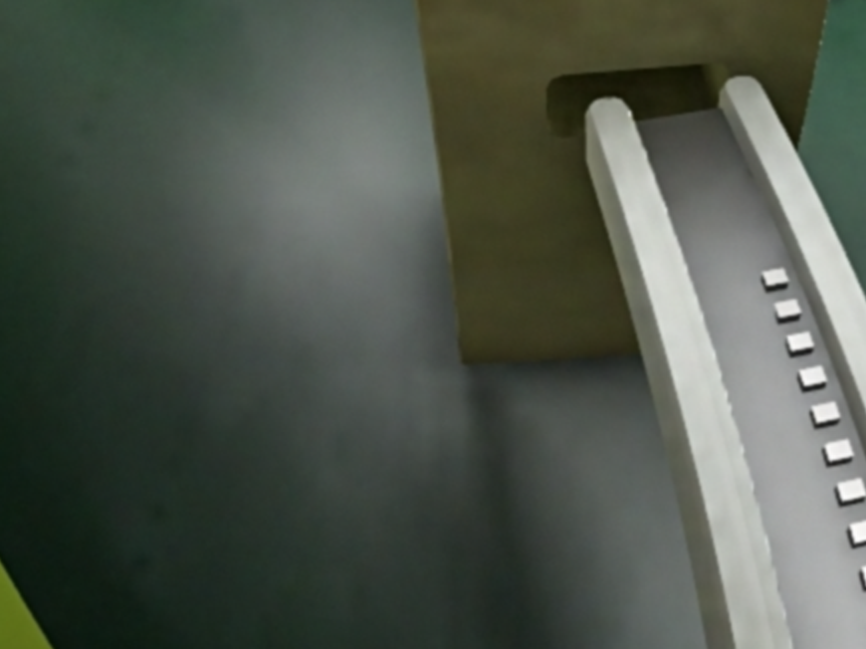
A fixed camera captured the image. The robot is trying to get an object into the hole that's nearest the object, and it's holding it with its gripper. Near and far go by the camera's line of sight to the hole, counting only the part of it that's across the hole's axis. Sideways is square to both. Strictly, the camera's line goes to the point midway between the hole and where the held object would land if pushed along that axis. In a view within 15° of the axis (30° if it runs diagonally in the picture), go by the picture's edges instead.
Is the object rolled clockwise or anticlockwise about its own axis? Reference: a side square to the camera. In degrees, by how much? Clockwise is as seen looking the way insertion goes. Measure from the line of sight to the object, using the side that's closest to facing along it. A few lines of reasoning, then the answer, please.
Across its leading end, its midline runs from (582, 127) to (753, 99)
Square to the camera, that would run from (587, 150) to (750, 75)
So it's rolled about 20° clockwise
=> clockwise, 20 degrees
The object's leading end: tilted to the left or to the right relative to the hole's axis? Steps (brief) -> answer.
Leading end at (669, 113)
30 mm back along its center line: (782, 415)
If it were straight, that would be at (732, 444)
The difference has a component of 52.4 px to the right
At about 14.97 px/mm, that's 52.4 / 14.97 = 3.5 mm
Its tail end leans asin(3.5 / 30) = 7° that way, so its leading end points to the left
=> left
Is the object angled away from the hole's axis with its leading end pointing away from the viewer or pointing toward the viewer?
away
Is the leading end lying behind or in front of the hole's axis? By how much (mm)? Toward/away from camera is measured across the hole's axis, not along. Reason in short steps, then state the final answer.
Leading end at (669, 113), hole at (637, 101)
Gap along the axis ≈ 3.0 mm
Pushed straight in, it lands at (663, 87)
Its miss has a component of 7.4 px toward the viewer
Scale that way ≈ 8.15 px/mm
Offset = 7.4 / 8.15 = 0.9 mm
=> in front, 0.9 mm
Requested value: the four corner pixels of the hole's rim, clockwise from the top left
(545, 76), (730, 61), (721, 125), (547, 139)
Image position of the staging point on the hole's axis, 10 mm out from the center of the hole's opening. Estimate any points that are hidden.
(656, 191)
